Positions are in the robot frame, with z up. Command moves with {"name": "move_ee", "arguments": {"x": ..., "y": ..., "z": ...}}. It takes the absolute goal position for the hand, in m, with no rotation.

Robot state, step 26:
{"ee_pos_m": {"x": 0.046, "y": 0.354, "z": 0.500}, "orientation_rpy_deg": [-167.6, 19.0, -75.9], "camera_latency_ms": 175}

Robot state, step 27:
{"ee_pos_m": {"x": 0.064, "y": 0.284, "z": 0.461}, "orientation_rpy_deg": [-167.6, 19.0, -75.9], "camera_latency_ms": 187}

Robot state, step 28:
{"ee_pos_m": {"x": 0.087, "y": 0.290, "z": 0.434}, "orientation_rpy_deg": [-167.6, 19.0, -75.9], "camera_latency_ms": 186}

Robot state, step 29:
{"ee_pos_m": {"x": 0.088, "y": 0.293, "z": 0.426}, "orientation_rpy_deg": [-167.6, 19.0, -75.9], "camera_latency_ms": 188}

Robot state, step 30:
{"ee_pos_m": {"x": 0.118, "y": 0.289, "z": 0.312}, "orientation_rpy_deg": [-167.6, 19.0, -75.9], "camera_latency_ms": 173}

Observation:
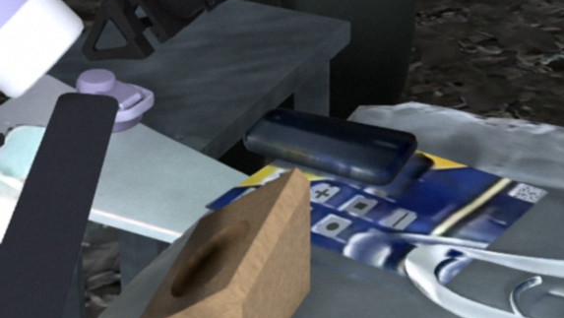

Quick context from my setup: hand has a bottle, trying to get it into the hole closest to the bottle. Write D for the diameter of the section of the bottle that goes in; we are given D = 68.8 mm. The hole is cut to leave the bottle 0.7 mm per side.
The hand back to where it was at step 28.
{"name": "move_ee", "arguments": {"x": 0.087, "y": 0.290, "z": 0.434}}

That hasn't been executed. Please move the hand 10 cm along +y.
{"name": "move_ee", "arguments": {"x": 0.118, "y": 0.389, "z": 0.312}}

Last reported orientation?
[-167.6, 19.0, -75.9]
